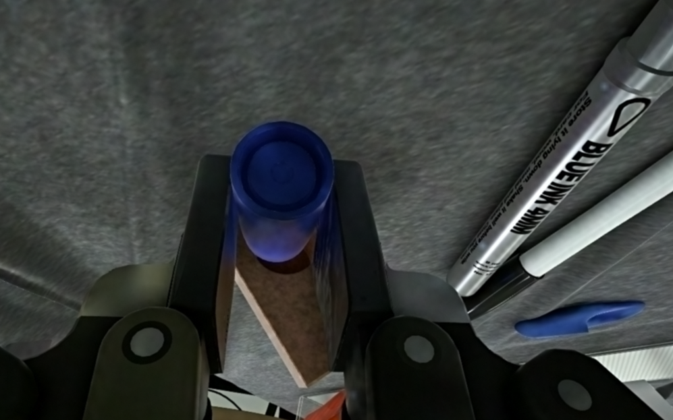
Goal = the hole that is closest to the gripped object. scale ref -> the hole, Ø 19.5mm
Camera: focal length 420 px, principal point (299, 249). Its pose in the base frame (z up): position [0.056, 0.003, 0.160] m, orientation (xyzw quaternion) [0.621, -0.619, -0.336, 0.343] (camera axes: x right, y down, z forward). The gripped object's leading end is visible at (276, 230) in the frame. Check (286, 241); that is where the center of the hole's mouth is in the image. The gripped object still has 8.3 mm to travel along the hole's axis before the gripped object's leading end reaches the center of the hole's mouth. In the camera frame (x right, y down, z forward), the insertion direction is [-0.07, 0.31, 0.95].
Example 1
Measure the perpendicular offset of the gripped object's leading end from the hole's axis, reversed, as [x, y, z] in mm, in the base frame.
[-0.2, -2.8, 0.0]
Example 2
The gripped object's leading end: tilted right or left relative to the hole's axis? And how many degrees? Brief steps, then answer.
Leading end at (276, 230)
30 mm back along its center line: (279, 198)
If it were straight, that would be at (278, 177)
The difference has a component of 2.6 px right
At about 5.12 px/mm, that's 2.6 / 5.12 = 0.5 mm
Its rear end leans asin(0.5 / 30) = 1° that way, so its leading end points left
Answer: 1° left
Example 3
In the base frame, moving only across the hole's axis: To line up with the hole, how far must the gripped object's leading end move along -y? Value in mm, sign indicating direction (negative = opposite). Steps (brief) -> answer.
Move right ≈ 2.9 mm, along [-0.07, -1.00, 0.05]
Move farther from the camera ≈ 0.2 mm, along [0.25, -0.07, -0.97]
y: 2.9 × -1.0 + 0.2 × -0.07 = -2.9 mm
Answer: +2.9
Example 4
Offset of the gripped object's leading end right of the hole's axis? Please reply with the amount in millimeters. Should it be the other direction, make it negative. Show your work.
Leading end at (276, 230), hole at (286, 241)
Gap along the axis ≈ 8.3 mm
Pushed straight in, it lands at (275, 240)
Its miss has a component of 10.1 px left
Scale that way ≈ 3.53 px/mm
Offset = 10.1 / 3.53 = 2.9 mm
Answer: -2.9
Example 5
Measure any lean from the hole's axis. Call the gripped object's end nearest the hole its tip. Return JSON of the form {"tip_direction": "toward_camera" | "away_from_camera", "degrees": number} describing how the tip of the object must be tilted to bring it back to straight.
{"tip_direction": "toward_camera", "degrees": 8}
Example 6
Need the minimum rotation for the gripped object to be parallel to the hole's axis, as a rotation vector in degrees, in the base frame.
[0, 8, 0]
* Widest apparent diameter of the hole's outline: 68 px
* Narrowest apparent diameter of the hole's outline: 64 px
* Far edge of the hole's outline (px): (288, 209)
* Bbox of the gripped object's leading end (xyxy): [243, 199, 308, 262]
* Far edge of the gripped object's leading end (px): (279, 199)
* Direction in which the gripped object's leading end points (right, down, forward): [-0.07, 0.16, 0.98]
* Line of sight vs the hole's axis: 19°
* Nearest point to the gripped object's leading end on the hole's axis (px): (287, 230)
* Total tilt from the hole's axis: 8°
